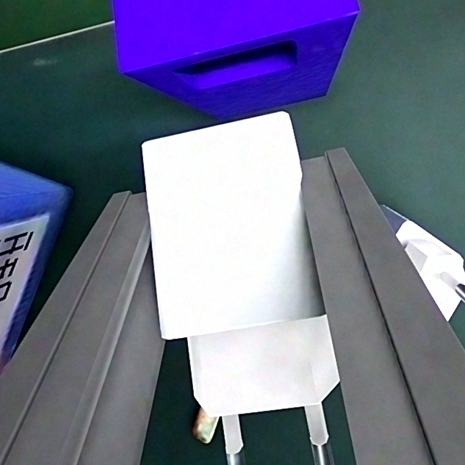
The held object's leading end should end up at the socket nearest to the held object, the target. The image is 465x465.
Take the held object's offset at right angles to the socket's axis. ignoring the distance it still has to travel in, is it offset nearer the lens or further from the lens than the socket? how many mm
nearer the lens, 9 mm
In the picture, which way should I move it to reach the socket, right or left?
right
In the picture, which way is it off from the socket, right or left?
left
